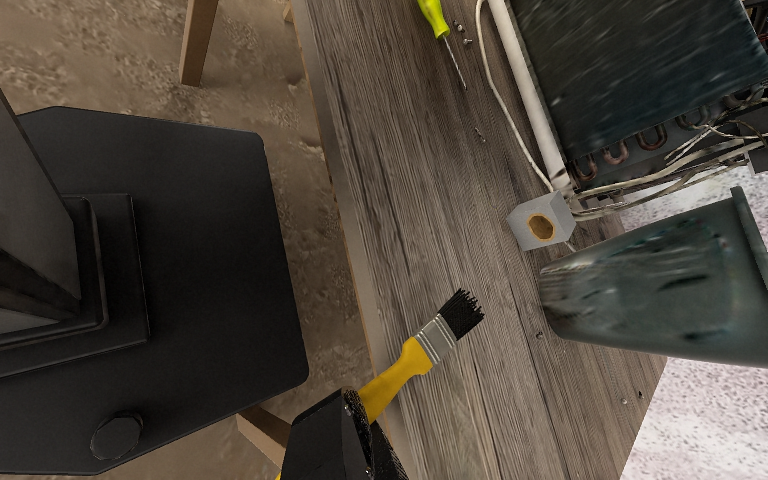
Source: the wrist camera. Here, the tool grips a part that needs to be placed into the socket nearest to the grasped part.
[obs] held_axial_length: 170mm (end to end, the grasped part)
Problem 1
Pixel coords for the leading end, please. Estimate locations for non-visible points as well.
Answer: (472, 302)

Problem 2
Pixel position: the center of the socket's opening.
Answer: (541, 227)

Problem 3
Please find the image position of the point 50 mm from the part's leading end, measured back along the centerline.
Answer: (428, 344)

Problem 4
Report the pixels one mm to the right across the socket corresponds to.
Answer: 0.9

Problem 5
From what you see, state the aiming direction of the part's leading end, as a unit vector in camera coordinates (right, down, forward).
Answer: [0.74, -0.51, 0.44]

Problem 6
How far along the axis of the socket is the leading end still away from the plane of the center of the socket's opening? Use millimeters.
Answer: 176 mm

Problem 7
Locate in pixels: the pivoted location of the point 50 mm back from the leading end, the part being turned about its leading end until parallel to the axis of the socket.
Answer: (440, 344)

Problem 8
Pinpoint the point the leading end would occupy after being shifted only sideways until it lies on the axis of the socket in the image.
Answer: (479, 317)

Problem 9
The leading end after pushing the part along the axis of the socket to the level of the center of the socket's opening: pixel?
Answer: (537, 216)

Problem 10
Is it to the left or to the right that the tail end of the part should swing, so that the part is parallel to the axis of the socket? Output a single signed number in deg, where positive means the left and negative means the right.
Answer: -10.6

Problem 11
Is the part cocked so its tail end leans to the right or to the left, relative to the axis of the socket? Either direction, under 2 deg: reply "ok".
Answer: Left

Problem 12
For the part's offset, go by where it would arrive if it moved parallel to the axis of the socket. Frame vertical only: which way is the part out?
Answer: Toward the top

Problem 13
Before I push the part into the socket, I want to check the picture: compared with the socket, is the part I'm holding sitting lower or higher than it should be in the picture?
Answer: higher

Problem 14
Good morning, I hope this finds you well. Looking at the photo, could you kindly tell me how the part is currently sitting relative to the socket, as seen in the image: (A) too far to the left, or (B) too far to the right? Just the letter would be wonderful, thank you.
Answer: A

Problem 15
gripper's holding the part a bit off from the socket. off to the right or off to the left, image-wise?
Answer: to the left

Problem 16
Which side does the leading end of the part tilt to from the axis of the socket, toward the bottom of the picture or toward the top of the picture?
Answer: Up
